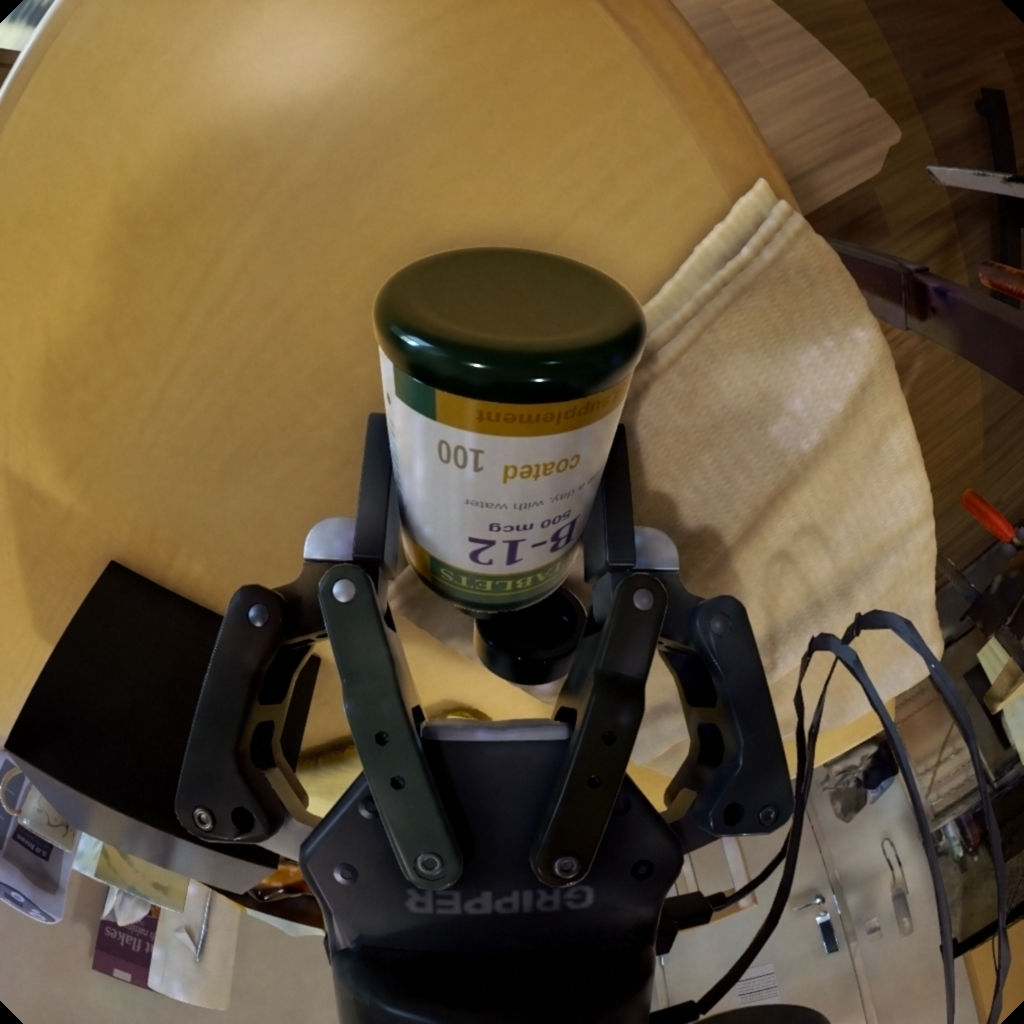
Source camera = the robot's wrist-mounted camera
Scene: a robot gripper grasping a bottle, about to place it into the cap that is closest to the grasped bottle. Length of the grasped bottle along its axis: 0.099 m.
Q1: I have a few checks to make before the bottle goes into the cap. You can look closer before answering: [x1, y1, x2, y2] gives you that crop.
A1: [210, 100, 800, 690]
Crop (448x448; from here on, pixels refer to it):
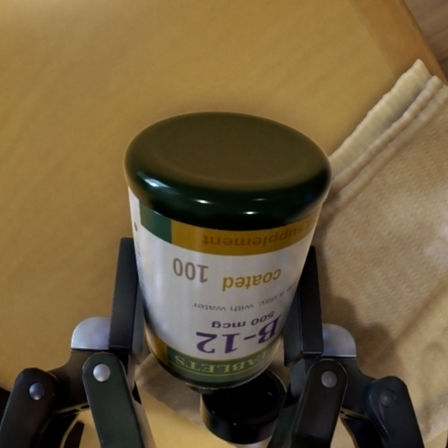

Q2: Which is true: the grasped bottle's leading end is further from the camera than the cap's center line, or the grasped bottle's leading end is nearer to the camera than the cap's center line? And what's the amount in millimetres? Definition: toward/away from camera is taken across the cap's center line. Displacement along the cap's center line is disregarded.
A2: further, 2.7 mm

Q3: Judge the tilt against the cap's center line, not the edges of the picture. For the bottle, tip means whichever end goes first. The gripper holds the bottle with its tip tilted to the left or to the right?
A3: The tip is tilted to the left.

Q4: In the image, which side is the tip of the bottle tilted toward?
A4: Left

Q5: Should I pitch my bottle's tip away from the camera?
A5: No.

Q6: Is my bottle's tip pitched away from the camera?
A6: Yes.

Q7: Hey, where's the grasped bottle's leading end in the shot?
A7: (210, 362)

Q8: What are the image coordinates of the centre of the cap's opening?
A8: (244, 391)

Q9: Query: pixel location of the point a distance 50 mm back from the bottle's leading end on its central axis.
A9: (217, 283)

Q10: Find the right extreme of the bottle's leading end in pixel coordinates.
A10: (245, 367)

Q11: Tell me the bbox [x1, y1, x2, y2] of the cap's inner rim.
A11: [210, 367, 278, 418]

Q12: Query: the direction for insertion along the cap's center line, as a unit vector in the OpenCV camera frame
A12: [-0.07, 0.81, 0.59]

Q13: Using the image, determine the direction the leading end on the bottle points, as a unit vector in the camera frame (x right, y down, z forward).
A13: [-0.08, 0.63, 0.77]

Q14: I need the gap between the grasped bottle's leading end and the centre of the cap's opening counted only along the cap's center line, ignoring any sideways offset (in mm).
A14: 13.1 mm

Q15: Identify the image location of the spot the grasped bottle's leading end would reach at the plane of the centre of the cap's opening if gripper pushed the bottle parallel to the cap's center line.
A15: (209, 383)
